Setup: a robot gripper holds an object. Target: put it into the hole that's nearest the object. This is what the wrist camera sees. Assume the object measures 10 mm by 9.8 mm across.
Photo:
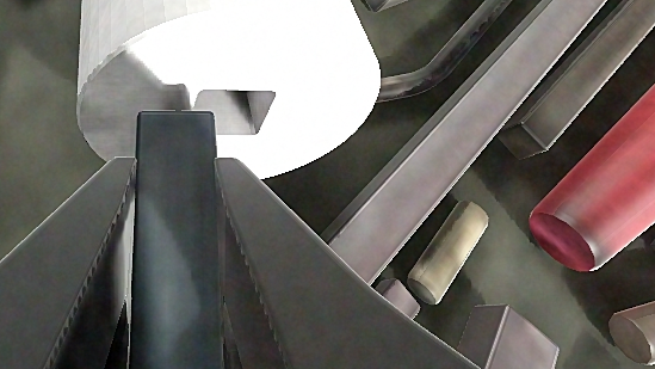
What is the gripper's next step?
Swing the object's back end 6° right and 12° to the near side, pivoting on its leading end. Roll it 10° clockwise, as seen from its back end. Move the object 7.5 mm right and 5.9 mm to the far side. Then push it straight in.

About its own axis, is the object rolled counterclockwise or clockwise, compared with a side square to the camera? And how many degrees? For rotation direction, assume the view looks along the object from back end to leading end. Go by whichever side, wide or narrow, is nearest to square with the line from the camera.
0°
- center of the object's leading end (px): (176, 122)
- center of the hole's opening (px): (229, 113)
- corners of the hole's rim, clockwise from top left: (199, 88), (278, 91), (257, 135), (184, 134)
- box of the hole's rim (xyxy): [184, 88, 278, 135]
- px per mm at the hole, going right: 7.0
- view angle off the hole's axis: 58°
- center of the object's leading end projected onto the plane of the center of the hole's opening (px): (173, 97)
